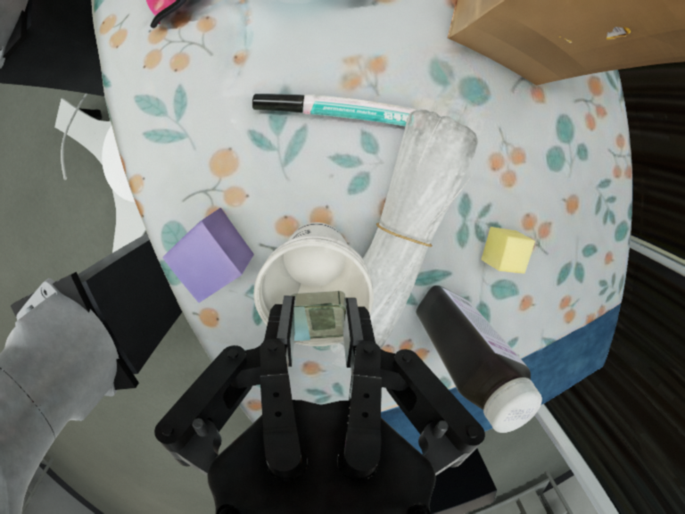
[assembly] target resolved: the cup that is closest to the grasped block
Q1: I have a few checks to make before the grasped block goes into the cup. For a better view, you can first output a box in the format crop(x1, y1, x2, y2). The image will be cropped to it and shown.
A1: crop(200, 190, 390, 380)
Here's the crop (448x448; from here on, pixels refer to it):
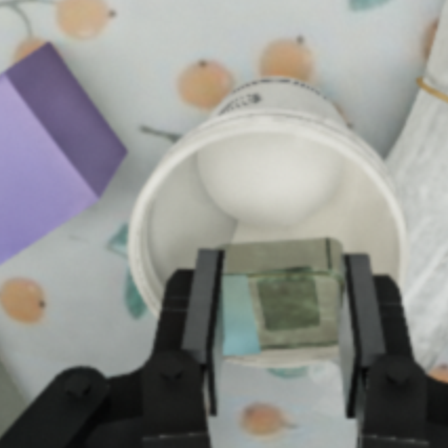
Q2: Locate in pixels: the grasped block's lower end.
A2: [281, 278]
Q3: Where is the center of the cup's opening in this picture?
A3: [269, 259]
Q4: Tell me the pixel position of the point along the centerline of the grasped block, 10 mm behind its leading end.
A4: [281, 303]
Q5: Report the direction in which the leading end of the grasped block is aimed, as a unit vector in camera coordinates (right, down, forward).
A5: [-0.05, -0.49, 0.87]
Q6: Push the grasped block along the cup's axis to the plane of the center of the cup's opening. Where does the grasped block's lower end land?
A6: [281, 270]
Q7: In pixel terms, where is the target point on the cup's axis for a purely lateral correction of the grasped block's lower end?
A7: [269, 267]
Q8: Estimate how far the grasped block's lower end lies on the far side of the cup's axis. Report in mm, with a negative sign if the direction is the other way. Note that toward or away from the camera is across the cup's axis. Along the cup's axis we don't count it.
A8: 3.3
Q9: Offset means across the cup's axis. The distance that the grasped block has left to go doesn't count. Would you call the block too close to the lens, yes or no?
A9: No
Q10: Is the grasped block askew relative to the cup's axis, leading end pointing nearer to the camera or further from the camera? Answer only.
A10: nearer
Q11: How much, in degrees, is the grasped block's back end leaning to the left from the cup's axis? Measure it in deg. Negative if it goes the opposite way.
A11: 1
